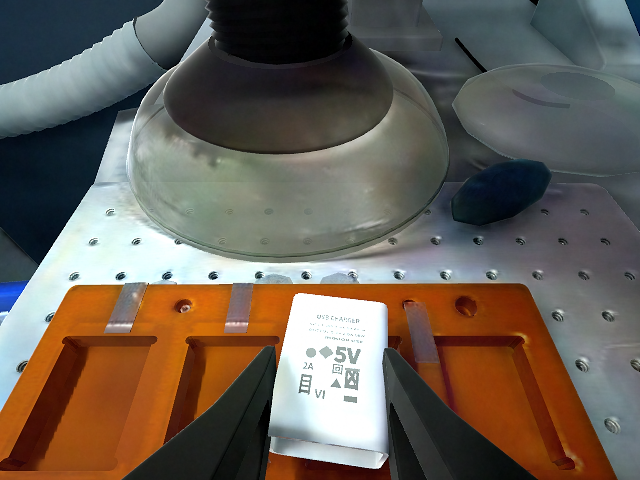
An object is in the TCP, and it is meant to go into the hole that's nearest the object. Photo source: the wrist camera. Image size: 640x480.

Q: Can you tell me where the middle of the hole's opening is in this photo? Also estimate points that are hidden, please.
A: [358, 395]

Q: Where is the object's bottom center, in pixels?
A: [331, 386]

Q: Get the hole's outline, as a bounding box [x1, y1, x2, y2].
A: [305, 335, 423, 471]

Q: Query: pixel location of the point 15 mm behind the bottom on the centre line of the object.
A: [333, 369]

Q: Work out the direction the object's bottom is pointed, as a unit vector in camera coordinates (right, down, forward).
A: [-0.01, 0.66, 0.75]

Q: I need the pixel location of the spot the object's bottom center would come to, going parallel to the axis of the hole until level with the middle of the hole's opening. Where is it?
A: [330, 393]

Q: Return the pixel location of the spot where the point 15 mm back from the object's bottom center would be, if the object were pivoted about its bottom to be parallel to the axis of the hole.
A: [332, 370]

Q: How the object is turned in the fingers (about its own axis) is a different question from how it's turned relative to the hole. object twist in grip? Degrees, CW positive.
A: +6°

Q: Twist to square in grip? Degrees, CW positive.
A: -6°

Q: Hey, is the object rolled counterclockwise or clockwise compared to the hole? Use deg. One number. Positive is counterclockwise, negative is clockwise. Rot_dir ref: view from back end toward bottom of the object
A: -8

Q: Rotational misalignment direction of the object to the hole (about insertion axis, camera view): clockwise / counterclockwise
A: clockwise

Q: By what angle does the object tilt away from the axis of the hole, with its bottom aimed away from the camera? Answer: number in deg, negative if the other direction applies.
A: -1

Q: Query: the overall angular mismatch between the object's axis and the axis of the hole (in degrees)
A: 1

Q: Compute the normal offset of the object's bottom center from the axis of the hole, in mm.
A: 10.4
